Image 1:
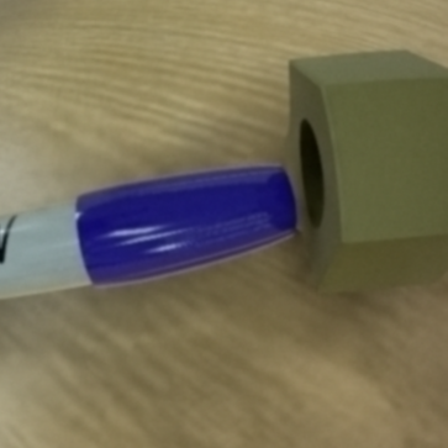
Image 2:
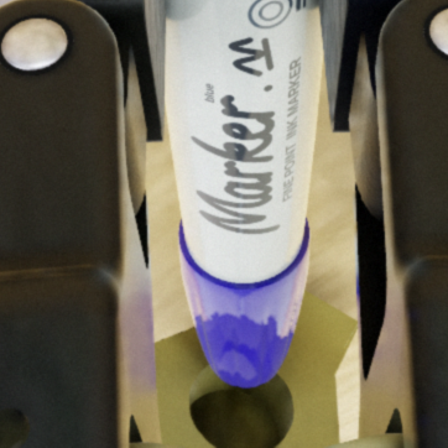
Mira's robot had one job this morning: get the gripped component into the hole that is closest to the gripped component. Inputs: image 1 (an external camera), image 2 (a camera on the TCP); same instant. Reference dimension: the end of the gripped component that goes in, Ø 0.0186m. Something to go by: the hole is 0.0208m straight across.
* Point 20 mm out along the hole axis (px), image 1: (216, 183)
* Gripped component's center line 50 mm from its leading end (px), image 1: (66, 245)
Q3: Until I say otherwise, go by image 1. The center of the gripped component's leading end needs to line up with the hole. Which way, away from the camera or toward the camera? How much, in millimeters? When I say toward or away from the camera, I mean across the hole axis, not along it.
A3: Toward, 7 mm
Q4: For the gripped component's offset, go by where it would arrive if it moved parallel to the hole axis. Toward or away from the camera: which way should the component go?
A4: Toward the camera
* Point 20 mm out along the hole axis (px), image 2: (260, 352)
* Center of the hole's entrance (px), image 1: (311, 173)
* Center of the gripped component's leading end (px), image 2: (245, 352)
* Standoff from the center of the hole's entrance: 5 mm
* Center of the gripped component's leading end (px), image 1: (284, 200)
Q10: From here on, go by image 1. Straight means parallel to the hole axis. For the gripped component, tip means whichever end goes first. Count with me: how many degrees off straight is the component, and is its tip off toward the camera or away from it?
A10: 9.6 degrees, away from the camera.
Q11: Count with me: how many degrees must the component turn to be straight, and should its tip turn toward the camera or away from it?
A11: 9.6 degrees, toward the camera.
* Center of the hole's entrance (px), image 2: (241, 404)
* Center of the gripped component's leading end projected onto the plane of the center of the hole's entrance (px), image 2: (241, 365)
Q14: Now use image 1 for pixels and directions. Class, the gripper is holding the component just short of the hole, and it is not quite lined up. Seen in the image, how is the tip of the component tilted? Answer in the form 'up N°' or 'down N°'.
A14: up 6.3°
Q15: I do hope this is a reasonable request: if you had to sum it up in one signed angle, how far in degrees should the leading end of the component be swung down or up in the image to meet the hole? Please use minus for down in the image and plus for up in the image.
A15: -6.3°
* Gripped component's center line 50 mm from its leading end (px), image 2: (243, 211)
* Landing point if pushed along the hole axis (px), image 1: (306, 198)
